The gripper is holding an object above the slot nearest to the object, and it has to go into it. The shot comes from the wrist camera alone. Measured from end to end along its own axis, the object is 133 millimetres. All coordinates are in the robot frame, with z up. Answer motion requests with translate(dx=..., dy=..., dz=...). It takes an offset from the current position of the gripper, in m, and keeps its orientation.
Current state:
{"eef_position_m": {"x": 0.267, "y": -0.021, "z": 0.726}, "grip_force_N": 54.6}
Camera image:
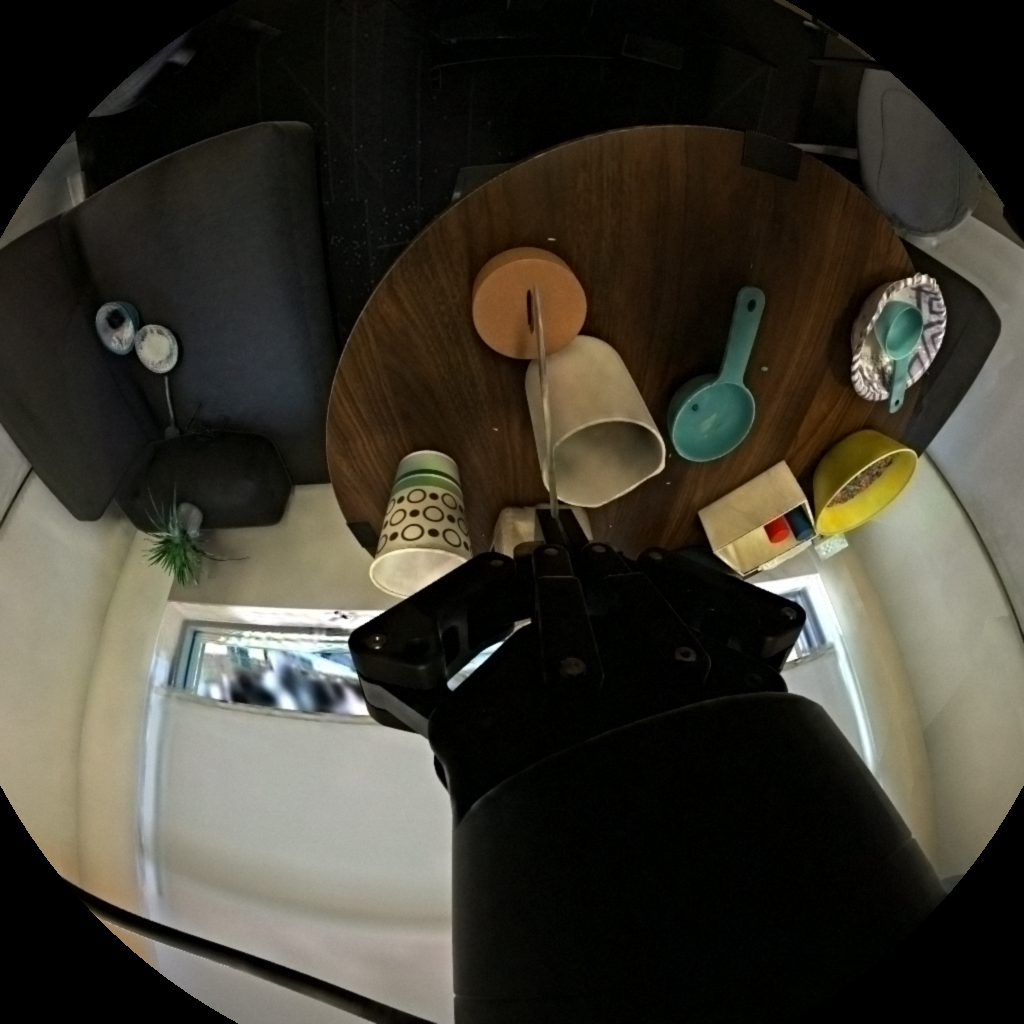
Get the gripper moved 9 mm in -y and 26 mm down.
translate(dx=0.000, dy=-0.009, dz=-0.026)
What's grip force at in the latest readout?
54.6 N
